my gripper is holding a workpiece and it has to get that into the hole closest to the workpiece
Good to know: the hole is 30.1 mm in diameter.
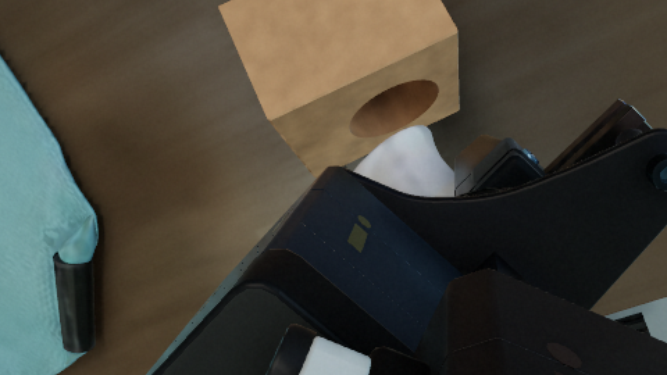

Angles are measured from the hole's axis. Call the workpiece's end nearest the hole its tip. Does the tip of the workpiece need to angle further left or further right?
Further right

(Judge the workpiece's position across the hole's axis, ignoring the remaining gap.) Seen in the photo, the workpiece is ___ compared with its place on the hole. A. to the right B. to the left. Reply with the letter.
B

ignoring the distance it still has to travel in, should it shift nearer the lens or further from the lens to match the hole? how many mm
further from the lens, 18 mm

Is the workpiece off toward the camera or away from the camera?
toward the camera

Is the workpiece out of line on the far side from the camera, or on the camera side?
On the camera side, 18 mm.
